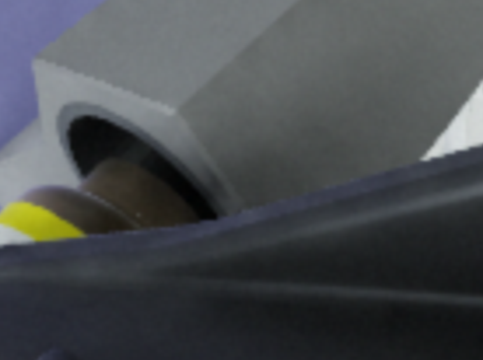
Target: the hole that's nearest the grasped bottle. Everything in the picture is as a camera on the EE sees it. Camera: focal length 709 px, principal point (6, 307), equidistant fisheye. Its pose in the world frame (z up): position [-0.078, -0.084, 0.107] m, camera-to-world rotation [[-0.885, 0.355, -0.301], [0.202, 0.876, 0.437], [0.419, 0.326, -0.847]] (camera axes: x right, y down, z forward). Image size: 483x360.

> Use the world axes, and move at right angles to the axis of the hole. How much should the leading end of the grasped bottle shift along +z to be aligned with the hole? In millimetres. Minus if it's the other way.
-5.4
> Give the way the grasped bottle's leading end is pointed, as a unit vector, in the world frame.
[-0.90, -0.43, -0.09]
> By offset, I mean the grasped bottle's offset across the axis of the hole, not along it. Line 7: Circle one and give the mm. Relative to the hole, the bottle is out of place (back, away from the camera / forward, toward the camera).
Forward, toward the camera, 6.4 mm
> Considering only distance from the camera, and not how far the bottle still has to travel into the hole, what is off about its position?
It is too close to the camera
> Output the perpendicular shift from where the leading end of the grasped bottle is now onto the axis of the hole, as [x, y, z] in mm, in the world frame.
[-1.4, 3.2, -5.4]
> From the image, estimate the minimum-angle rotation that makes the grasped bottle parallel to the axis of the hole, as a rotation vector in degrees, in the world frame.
[-2, 5, -1]
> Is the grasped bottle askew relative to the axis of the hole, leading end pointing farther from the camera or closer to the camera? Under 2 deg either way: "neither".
farther
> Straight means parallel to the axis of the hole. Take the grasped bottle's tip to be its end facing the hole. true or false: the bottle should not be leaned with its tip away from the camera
true
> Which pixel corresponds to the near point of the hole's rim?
(187, 178)
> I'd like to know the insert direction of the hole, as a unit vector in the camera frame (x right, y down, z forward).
[0.73, -0.68, 0.10]
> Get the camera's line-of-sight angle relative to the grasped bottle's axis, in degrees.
67 deg
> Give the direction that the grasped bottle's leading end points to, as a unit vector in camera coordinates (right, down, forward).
[0.67, -0.72, 0.17]
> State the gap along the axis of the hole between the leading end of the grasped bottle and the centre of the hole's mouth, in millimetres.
2.4 mm
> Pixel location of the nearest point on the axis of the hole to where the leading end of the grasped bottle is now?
(139, 225)
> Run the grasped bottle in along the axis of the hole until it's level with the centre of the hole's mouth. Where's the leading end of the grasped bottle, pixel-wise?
(167, 199)
